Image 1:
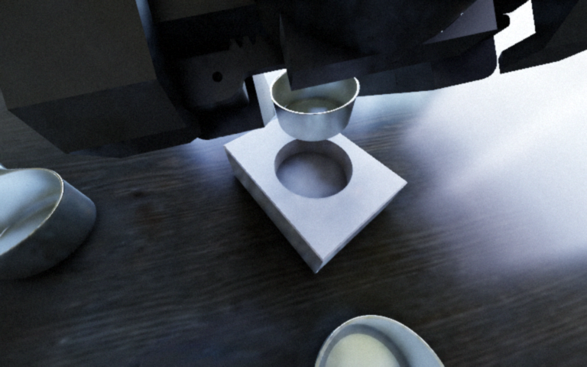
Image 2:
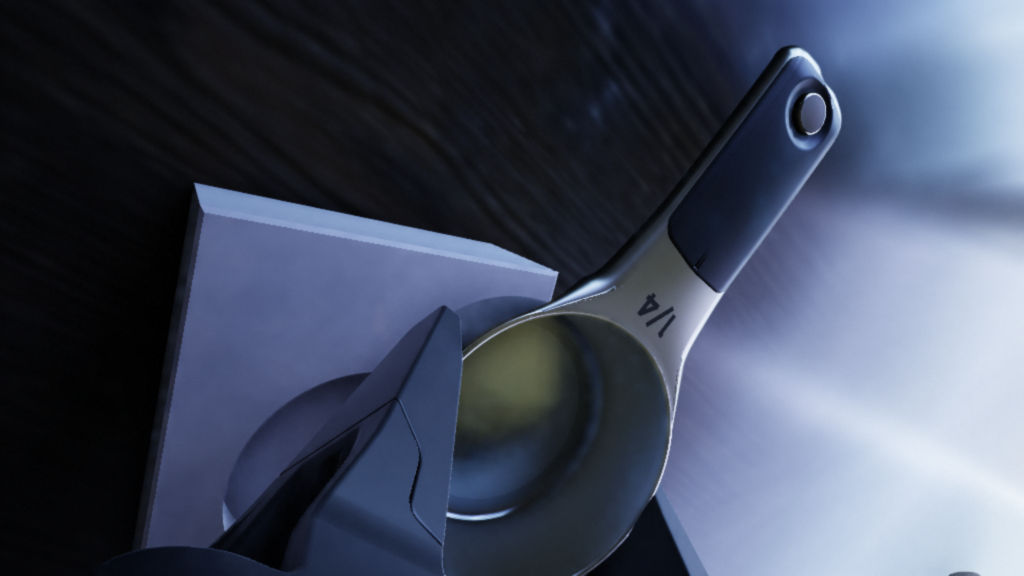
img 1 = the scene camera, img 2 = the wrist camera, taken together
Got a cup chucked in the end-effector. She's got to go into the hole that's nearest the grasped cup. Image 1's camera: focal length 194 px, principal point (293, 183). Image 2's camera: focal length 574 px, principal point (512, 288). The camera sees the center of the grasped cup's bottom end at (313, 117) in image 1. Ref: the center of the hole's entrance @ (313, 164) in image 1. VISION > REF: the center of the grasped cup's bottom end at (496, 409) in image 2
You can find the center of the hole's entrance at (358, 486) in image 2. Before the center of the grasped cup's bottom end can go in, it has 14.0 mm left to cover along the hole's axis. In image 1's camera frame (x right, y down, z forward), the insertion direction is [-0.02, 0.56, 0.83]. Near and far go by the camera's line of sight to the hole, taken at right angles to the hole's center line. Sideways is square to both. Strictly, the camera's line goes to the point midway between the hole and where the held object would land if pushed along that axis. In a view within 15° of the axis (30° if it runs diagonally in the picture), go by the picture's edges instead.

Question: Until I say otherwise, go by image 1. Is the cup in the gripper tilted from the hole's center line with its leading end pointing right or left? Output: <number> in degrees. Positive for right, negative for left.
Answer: 6
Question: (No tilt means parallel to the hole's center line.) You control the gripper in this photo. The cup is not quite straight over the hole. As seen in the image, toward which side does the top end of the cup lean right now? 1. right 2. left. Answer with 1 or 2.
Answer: 2
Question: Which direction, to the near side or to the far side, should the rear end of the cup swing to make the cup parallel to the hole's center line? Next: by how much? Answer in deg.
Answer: 1° to the far side
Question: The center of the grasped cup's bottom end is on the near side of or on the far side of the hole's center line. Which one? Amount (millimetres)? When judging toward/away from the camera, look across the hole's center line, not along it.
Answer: 35.0 mm to the far side
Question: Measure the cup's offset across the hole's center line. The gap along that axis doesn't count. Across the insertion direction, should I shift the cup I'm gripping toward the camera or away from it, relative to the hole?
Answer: I should shift it toward the camera.
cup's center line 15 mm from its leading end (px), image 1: (313, 100)
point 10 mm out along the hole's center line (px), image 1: (314, 155)
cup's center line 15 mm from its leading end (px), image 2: (526, 436)
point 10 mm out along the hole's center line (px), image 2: (370, 510)
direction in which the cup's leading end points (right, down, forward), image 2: [-0.43, -0.19, 0.88]
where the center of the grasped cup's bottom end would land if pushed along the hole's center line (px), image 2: (470, 385)
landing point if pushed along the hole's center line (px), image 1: (311, 131)
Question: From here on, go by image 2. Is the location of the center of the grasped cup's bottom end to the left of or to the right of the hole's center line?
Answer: right
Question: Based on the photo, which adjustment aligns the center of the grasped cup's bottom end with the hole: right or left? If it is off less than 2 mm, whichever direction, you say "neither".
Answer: left
